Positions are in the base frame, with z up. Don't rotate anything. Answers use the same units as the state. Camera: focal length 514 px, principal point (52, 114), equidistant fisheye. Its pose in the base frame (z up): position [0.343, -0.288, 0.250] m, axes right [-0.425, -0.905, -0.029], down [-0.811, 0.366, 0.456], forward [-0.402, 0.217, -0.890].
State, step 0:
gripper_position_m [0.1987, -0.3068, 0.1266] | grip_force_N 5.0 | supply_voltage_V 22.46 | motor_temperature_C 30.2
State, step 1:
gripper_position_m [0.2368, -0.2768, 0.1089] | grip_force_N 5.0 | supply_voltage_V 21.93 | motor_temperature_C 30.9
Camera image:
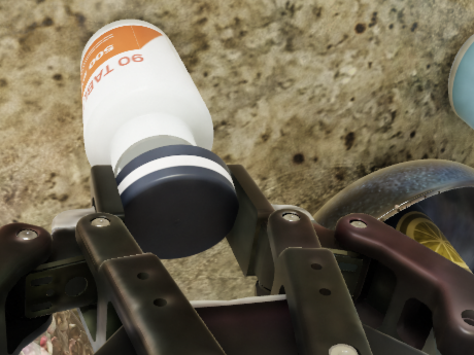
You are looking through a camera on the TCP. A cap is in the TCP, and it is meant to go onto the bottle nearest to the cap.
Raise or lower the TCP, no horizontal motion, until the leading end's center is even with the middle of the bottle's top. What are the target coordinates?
[0.2368, -0.2768, 0.0984]

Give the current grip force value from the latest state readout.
5.0 N
